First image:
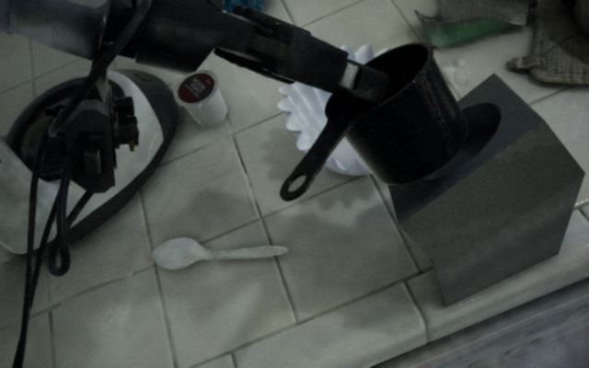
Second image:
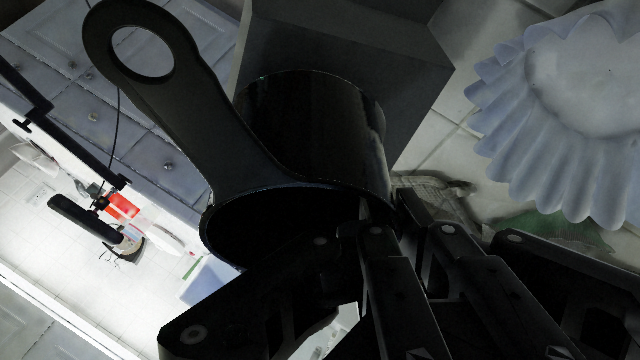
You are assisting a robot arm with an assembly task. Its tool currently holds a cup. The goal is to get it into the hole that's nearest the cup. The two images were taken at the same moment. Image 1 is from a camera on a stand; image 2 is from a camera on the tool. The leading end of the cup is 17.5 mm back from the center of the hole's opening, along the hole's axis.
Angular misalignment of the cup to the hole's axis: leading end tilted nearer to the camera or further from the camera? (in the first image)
Further
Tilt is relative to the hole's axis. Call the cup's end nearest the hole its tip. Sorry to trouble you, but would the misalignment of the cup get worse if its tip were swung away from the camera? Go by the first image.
Yes
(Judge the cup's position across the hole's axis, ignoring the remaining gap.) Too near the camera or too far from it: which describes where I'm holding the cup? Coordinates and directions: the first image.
Too near the camera.
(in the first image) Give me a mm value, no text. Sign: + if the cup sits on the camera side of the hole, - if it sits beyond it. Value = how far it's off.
15.9
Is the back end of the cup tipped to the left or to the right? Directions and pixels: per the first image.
right
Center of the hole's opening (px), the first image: (453, 140)
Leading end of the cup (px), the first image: (421, 151)
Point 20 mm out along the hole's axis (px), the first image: (436, 120)
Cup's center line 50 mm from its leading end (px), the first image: (384, 93)
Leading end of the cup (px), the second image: (302, 126)
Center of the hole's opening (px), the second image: (319, 138)
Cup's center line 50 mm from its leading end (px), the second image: (301, 217)
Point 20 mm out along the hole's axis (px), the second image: (324, 164)
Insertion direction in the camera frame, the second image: [-0.13, -0.73, 0.68]
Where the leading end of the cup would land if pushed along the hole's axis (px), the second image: (299, 104)
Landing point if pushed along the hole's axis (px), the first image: (436, 168)
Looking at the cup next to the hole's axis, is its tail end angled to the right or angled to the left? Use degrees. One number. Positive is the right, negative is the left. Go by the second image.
-7
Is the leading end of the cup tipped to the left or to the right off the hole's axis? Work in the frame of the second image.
Right
